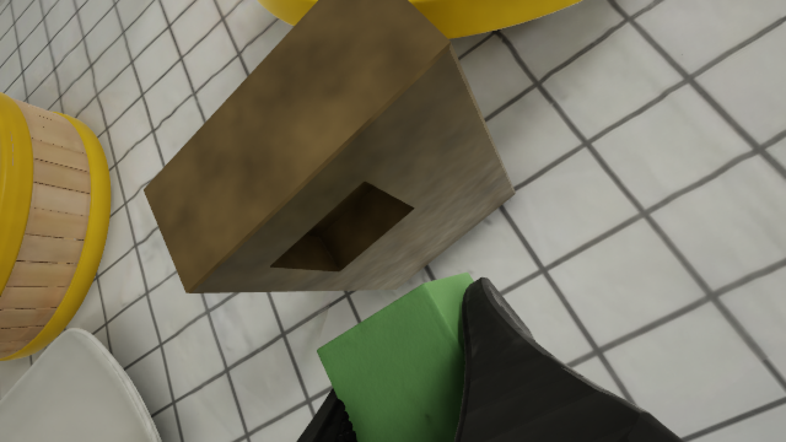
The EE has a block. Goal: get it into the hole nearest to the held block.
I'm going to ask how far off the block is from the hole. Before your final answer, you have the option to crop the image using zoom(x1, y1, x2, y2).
zoom(250, 92, 600, 442)
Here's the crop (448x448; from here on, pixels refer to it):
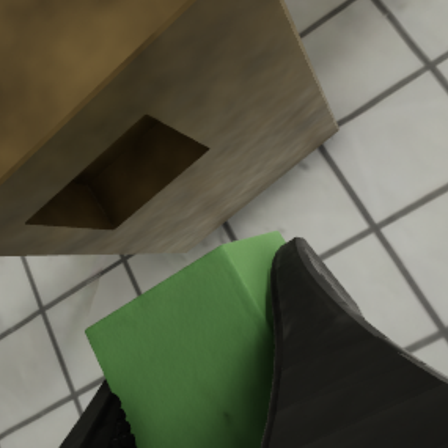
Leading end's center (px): (190, 274)
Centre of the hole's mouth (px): (127, 182)
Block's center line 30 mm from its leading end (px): (264, 415)
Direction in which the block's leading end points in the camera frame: [-0.47, -0.83, 0.28]
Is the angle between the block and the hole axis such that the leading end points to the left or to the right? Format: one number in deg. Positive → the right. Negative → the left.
+5
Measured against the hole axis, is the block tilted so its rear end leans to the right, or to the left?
Left
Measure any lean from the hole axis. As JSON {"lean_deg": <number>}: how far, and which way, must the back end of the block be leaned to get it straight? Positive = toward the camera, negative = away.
{"lean_deg": 6}
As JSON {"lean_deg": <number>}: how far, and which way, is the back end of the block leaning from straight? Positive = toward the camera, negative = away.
{"lean_deg": -6}
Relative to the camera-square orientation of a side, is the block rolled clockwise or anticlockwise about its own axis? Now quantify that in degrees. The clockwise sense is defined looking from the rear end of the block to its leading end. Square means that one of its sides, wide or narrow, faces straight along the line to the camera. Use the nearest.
Anticlockwise, 27 degrees
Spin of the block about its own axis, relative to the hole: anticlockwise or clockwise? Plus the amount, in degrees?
Anticlockwise, 6 degrees
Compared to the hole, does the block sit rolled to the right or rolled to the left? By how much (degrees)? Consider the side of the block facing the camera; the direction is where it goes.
Left, 6 degrees
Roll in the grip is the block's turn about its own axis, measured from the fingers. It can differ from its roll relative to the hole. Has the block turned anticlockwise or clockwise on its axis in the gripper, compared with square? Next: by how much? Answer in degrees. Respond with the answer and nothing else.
Anticlockwise, 3 degrees
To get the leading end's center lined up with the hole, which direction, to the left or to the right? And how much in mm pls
Left, 0.3 mm
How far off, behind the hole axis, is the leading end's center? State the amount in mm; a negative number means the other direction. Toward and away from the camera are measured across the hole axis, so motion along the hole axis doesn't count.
-0.4
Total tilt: 8 degrees
